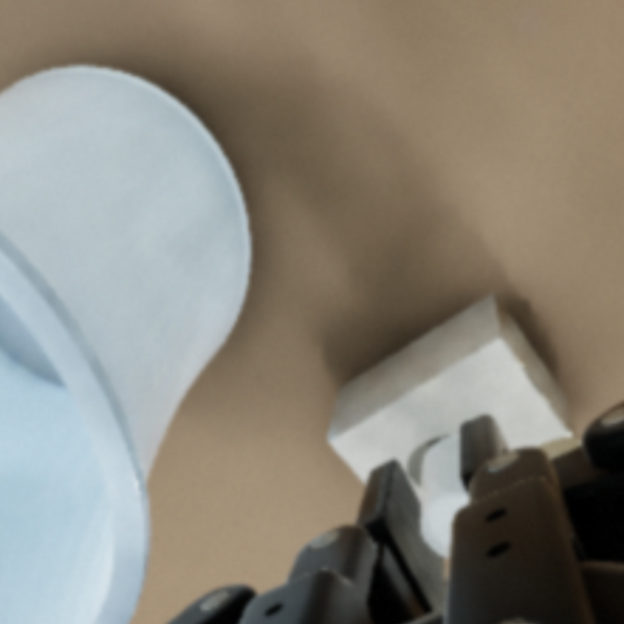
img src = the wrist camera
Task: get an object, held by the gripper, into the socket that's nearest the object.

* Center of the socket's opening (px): [446, 467]
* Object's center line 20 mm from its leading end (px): [460, 499]
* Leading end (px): [458, 467]
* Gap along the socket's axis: 3 mm
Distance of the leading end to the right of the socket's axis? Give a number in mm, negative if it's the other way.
3
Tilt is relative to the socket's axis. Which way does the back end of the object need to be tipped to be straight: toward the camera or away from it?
The back end needs to be tipped away from the camera.
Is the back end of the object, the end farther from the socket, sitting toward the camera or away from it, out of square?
Toward the camera
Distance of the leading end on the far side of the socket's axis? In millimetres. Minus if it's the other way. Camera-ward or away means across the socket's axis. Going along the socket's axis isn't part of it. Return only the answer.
-2
